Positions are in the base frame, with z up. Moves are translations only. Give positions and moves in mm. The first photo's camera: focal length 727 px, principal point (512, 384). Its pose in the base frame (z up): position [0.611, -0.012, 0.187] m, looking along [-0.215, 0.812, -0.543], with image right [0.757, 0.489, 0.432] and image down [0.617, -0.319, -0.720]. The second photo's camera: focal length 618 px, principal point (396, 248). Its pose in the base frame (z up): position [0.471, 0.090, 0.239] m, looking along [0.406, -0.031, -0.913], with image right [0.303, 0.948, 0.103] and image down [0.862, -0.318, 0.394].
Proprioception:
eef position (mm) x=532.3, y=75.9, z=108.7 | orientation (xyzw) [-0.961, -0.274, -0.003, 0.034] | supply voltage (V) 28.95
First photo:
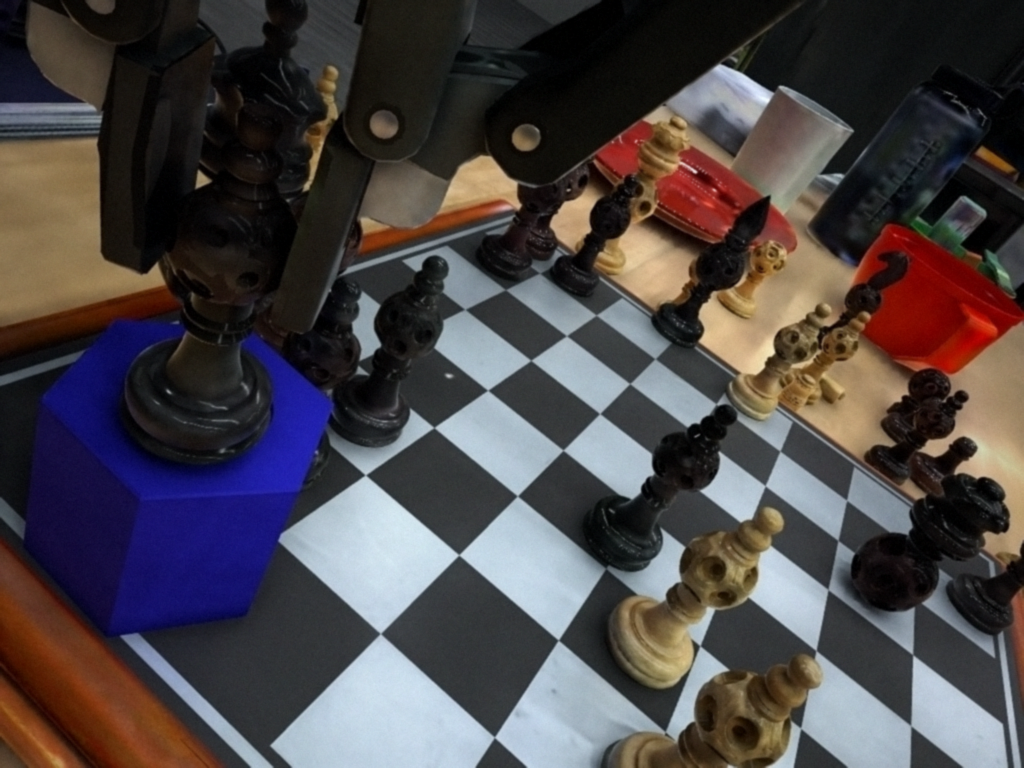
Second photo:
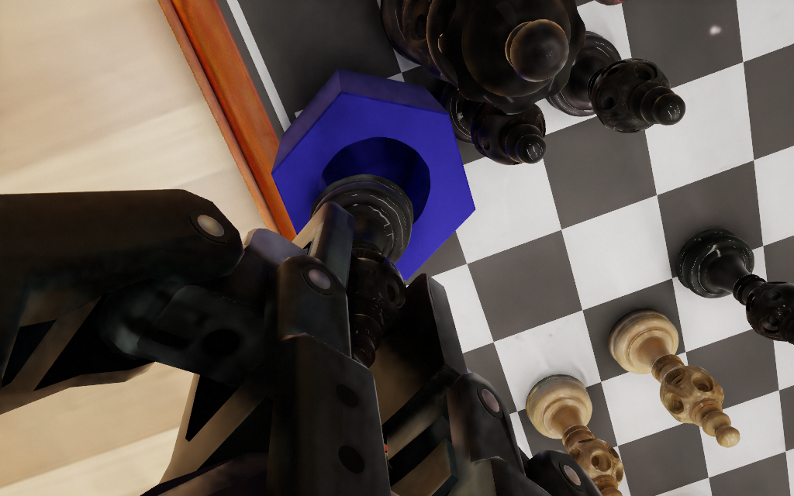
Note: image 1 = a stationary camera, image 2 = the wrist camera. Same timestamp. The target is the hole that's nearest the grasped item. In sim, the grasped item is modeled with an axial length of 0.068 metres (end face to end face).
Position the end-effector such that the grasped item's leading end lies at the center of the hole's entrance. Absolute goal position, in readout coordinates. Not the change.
x=526.6, y=82.3, z=104.1
